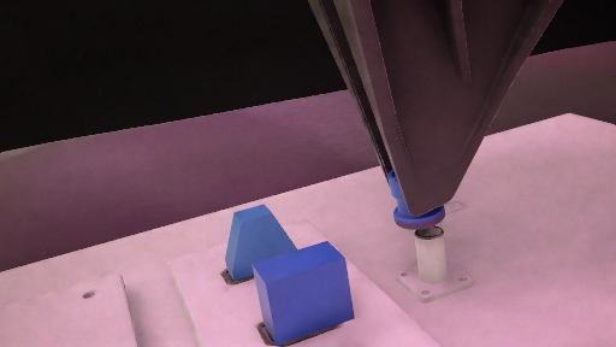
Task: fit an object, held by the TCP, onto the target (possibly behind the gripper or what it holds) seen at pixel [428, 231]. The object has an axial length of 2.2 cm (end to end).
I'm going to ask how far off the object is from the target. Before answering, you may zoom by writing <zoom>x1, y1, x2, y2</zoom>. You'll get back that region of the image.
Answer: <zoom>360, 140, 490, 270</zoom>
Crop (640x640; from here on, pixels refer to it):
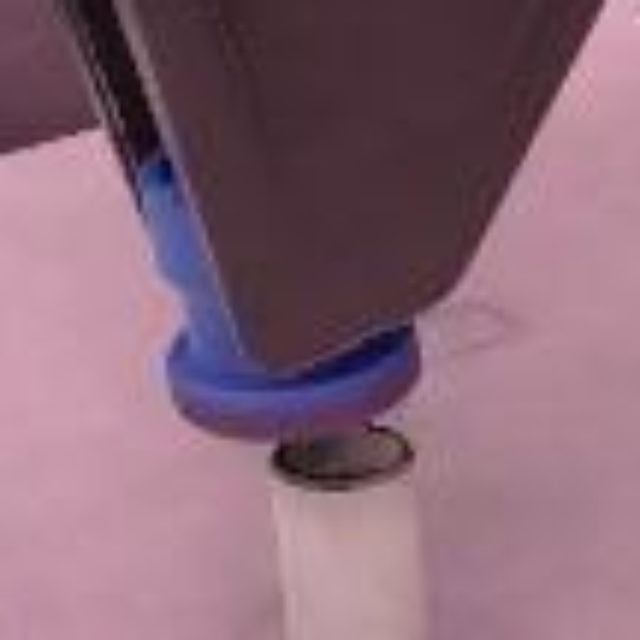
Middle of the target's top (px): (340, 450)
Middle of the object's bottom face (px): (297, 388)
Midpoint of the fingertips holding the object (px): (311, 283)
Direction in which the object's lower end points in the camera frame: [0.22, 0.91, 0.34]
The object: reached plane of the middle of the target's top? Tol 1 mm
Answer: No
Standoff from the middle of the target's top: 4.6 mm
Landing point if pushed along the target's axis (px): (305, 460)
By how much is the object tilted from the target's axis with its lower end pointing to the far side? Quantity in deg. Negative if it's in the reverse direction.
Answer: 0.9
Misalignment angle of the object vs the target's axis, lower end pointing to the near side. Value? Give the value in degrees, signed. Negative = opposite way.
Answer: -0.9
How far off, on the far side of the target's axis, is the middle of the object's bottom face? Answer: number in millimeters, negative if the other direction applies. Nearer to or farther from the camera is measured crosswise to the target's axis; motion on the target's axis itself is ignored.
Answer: -0.9
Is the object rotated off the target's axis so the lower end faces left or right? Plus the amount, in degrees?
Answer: Right, 4.1°
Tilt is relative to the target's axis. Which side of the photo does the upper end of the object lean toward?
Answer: The left.
